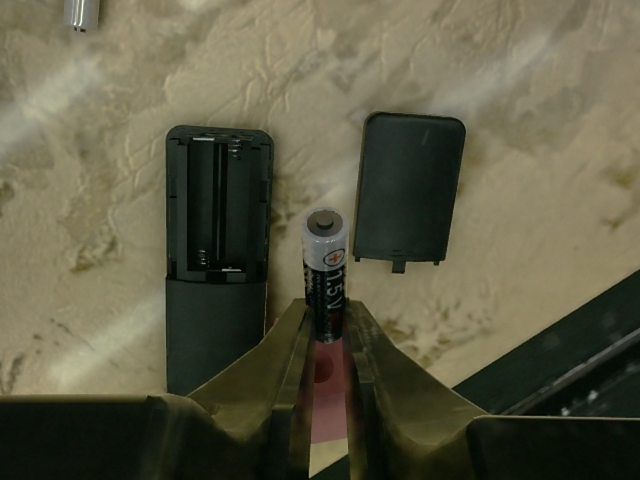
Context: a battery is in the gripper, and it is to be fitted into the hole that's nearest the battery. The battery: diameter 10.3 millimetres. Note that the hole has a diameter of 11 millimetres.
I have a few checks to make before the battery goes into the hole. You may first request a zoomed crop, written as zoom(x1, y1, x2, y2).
zoom(230, 190, 450, 410)
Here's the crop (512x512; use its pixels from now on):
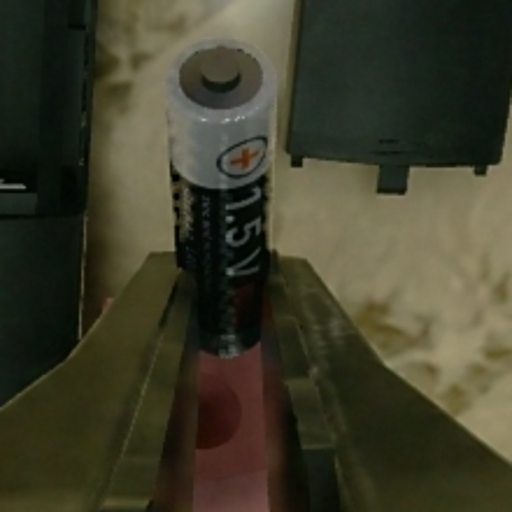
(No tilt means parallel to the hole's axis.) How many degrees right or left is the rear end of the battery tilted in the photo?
8° left.
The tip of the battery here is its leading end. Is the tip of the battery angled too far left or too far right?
Too far right
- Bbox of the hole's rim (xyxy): [157, 372, 241, 449]
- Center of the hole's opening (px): [199, 410]
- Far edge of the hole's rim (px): [209, 373]
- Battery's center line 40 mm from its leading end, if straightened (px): [284, 95]
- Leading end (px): [224, 319]
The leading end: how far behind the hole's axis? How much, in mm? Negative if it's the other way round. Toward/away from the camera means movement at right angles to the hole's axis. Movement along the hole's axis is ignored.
0
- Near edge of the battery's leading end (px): [214, 358]
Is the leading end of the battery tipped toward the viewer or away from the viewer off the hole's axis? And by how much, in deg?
Away, 3°
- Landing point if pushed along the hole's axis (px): [199, 412]
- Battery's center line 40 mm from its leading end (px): [221, 98]
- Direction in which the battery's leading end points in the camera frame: [0.02, 0.63, 0.78]
